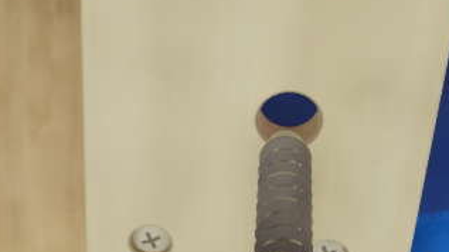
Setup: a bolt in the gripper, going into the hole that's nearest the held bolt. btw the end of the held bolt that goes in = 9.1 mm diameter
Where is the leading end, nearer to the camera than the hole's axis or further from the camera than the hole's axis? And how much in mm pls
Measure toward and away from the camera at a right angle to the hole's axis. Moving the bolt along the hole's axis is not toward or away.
Nearer, 7 mm
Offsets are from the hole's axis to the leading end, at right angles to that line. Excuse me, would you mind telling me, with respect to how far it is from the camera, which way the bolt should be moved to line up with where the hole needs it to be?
Farther from the camera
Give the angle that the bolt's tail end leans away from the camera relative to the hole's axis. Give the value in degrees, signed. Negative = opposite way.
4.2
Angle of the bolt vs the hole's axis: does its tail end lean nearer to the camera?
No
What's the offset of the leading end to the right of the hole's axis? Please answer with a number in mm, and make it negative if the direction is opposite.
-1
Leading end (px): (285, 143)
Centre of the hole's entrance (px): (288, 121)
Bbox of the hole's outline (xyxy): [257, 93, 320, 148]
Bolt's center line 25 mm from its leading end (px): (283, 233)
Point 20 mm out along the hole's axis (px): (288, 176)
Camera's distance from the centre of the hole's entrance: 21.5 cm
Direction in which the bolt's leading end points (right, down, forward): [0.09, -0.64, 0.77]
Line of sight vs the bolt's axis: 34.8 deg
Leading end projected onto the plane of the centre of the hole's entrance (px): (286, 88)
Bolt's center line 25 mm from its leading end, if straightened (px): (284, 224)
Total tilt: 4.2 deg
